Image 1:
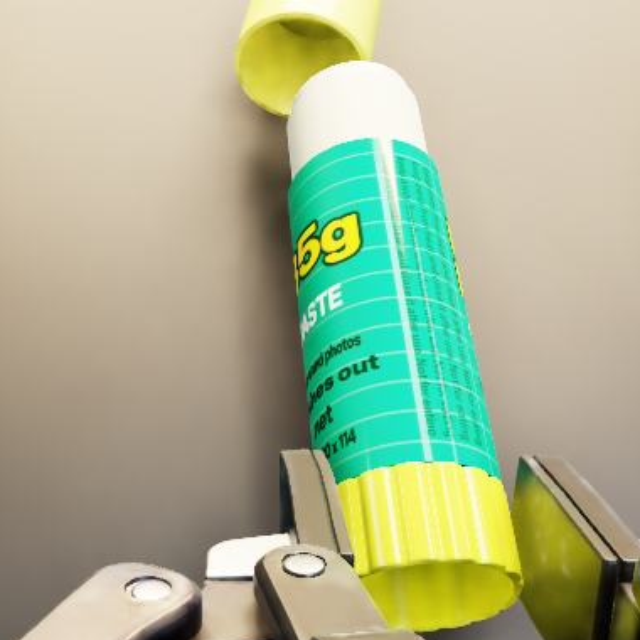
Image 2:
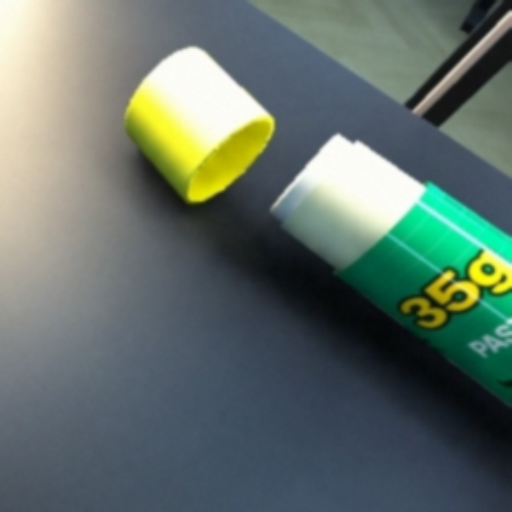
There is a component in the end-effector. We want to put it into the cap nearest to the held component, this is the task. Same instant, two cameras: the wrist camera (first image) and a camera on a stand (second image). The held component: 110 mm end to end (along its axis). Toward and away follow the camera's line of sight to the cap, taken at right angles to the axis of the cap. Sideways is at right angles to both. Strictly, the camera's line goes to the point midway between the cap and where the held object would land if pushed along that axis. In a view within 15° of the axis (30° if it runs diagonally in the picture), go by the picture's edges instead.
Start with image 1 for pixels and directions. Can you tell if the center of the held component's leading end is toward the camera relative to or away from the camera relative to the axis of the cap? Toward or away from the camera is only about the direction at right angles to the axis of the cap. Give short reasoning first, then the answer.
Image 1: leading end at (349, 106), cap at (300, 69)
Image 2: leading end at (301, 174), cap at (228, 163)
Let g be the gap along the axis, d the offset away from image 1's camera, and s the offset to the right in image 1
s ≈ 12.2 mm
In image 1 it looks 5.0 mm out along the axis: 0.66 g + 0.75 d - 0.03 s = 5.0
In image 2 it looks 16.1 mm out along the axis: 0.94 g + 0.18 d + 0.29 s = 16.1
Solving: g = 14.4 mm, d = -5.5 mm
So: toward
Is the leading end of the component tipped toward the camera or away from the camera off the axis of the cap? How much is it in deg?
away, 2°
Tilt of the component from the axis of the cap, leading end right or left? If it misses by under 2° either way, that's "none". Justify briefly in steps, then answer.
Leading end at (349, 106)
50 mm back along its center line: (378, 294)
If it were straight, that would be at (311, 291)
The difference has a component of 65.7 px right
At about 5.42 px/mm, that's 65.7 / 5.42 = 12.1 mm
Its rear end leans asin(12.1 / 50) = 14° that way, so its leading end points left
So: left
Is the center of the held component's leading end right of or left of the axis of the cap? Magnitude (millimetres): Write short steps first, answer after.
Leading end at (349, 106), cap at (300, 69)
Gap along the axis ≈ 14.4 mm
Pushed straight in, it lands at (359, 60)
Its miss has a component of 55.8 px right
Scale that way ≈ 4.57 px/mm
Offset = 55.8 / 4.57 = 12.2 mm
So: right, 12.2 mm
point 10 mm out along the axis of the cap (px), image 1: (292, 100)
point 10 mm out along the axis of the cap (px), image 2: (252, 188)
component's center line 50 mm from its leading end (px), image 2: (462, 291)
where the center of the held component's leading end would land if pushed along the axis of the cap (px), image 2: (266, 139)
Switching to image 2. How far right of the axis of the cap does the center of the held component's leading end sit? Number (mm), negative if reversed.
10.8
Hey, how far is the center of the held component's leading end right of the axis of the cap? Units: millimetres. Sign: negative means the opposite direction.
10.8
